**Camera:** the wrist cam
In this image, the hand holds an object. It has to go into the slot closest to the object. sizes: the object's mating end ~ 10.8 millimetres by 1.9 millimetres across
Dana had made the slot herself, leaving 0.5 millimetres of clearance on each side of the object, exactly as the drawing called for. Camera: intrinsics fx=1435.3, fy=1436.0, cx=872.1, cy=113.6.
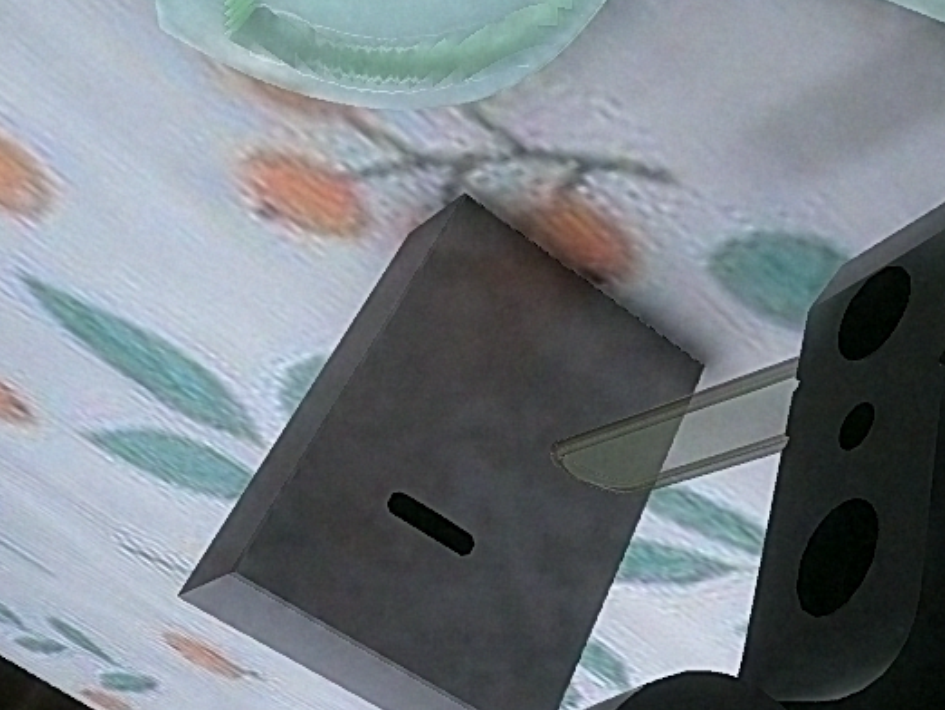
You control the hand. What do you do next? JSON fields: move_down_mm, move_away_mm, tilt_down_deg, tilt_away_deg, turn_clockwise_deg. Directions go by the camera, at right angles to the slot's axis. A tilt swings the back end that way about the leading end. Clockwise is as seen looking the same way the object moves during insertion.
{"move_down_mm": -0.9, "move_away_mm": -1.5, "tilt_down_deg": -1, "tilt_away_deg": 0, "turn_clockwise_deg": 6}
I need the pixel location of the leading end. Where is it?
(576, 475)
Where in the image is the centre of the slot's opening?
(431, 523)
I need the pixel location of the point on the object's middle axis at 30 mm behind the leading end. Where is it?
(747, 414)
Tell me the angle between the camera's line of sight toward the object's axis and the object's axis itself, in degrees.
31°
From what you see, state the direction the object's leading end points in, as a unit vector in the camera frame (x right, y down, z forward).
[-0.65, 0.35, 0.68]
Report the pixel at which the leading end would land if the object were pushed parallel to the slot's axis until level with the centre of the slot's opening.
(445, 526)
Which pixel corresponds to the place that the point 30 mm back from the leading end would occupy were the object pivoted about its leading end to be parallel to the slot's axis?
(747, 408)
